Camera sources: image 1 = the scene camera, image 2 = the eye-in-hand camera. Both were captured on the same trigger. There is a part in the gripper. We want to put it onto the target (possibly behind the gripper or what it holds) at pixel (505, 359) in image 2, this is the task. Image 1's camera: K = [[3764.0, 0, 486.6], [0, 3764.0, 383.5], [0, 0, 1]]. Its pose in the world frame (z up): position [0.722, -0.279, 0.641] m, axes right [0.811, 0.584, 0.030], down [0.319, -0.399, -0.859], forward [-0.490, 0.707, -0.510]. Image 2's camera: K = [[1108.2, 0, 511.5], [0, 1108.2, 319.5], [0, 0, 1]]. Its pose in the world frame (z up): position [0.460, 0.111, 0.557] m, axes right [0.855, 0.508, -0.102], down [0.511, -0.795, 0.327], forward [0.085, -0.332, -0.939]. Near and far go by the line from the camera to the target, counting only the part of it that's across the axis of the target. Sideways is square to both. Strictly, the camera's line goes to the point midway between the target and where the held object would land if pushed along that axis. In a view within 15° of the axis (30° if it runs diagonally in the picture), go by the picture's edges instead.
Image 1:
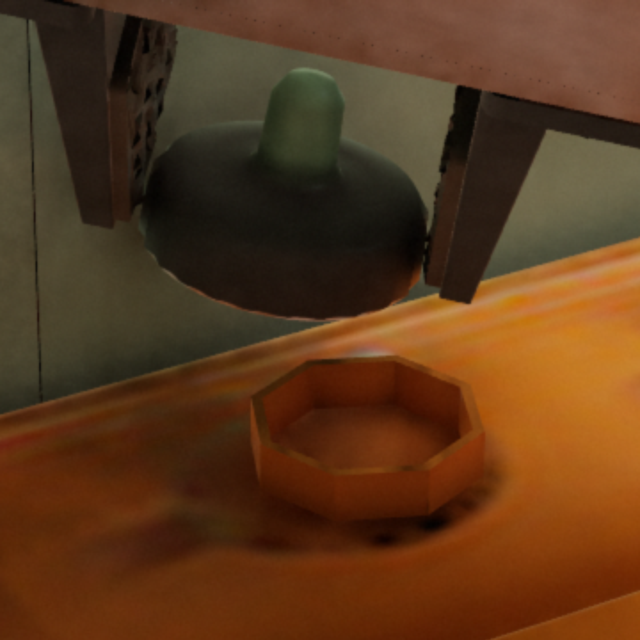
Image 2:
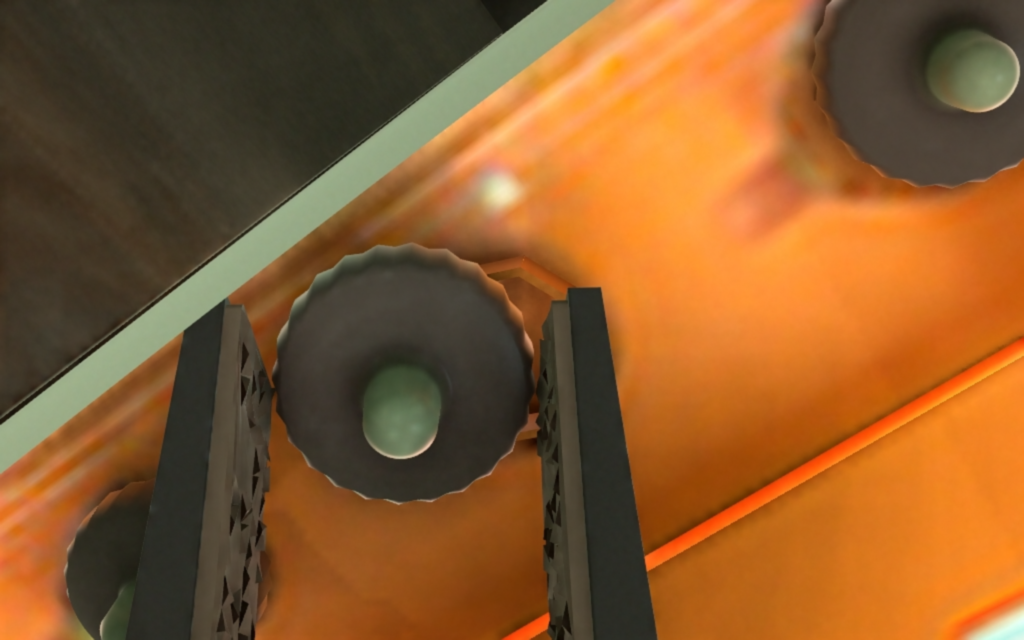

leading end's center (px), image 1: (279, 253)
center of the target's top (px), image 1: (366, 413)
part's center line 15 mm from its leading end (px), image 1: (298, 147)
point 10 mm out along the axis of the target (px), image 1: (367, 345)
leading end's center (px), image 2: (406, 364)
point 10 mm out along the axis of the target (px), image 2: (498, 383)
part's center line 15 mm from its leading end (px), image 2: (402, 403)
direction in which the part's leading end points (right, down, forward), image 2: [-0.06, -0.29, 0.95]
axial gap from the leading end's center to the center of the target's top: 19 mm
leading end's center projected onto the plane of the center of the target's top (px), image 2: (429, 320)
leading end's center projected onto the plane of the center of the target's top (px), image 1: (278, 383)
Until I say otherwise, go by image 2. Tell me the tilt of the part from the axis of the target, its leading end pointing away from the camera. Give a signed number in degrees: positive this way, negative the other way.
5
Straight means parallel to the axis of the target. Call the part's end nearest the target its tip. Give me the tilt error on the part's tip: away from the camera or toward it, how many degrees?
Away from the camera, 5°
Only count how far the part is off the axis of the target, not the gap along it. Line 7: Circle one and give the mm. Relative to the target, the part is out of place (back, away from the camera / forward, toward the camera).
Forward, toward the camera, 1 mm
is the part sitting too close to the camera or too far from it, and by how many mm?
too close to the camera, 1 mm
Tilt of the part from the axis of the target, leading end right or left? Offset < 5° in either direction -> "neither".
left
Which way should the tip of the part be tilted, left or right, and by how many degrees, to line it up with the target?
Right, 8 degrees
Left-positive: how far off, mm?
13 mm
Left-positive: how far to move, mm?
-13 mm
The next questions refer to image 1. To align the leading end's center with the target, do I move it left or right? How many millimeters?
11 mm right
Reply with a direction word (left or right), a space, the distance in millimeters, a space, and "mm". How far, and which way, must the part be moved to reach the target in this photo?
right 11 mm
